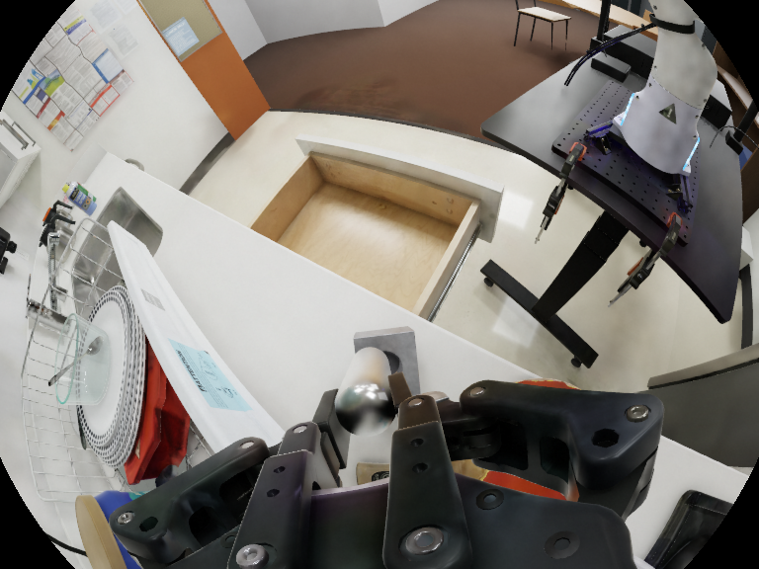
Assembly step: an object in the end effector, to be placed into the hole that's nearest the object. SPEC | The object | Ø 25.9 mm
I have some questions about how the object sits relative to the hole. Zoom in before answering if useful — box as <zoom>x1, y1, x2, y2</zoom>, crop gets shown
<zoom>310, 290, 440, 420</zoom>
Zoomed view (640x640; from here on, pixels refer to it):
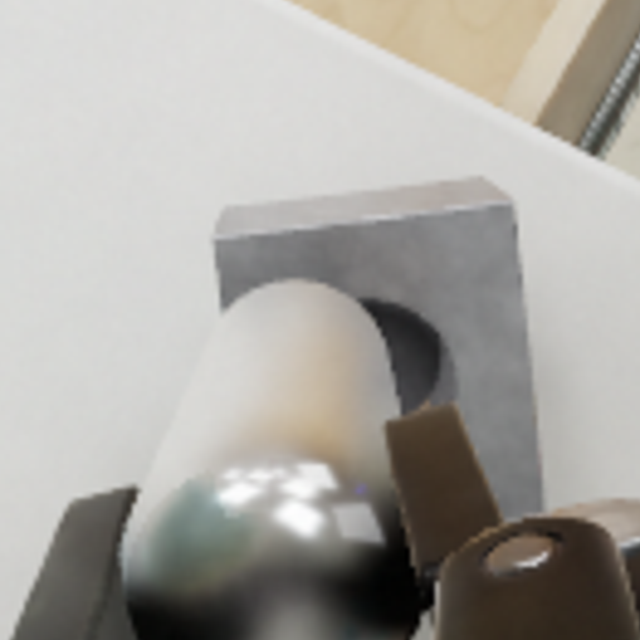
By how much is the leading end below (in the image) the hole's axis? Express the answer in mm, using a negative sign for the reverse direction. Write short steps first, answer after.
Leading end at (296, 368), hole at (365, 389)
Gap along the axis ≈ 16.3 mm
Pushed straight in, it lands at (296, 344)
Its miss has a component of 45.5 px up in the image
Scale that way ≈ 6.31 px/mm
Offset = 45.5 / 6.31 = 7.2 mm
Answer: -7.2
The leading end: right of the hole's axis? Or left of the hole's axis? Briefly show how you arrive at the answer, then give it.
Leading end at (296, 368), hole at (365, 389)
Gap along the axis ≈ 16.3 mm
Pushed straight in, it lands at (296, 344)
Its miss has a component of 69.2 px left
Scale that way ≈ 6.56 px/mm
Offset = 69.2 / 6.56 = 10.5 mm
Answer: Left
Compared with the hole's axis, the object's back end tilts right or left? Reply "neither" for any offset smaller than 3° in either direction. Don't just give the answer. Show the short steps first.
Leading end at (296, 368)
50 mm back along its center line: (286, 465)
If it were straight, that would be at (299, 474)
The difference has a component of 12.7 px left
At about 9.41 px/mm, that's 12.7 / 9.41 = 1.3 mm
Its back end leans asin(1.3 / 50) = 1° that way, so its leading end points right
Answer: neither
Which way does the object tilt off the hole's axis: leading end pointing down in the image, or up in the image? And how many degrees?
Down, 1°
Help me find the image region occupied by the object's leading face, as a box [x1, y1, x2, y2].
[206, 279, 387, 455]
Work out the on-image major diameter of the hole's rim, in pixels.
186 px
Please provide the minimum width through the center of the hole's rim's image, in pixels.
176 px
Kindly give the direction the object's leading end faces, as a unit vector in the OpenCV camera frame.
[-0.01, 0.07, 1.00]
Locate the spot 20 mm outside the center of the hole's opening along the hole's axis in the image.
(373, 423)
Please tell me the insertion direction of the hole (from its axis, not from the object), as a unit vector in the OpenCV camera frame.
[-0.04, 0.05, 1.00]
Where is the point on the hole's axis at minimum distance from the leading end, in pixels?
(371, 416)
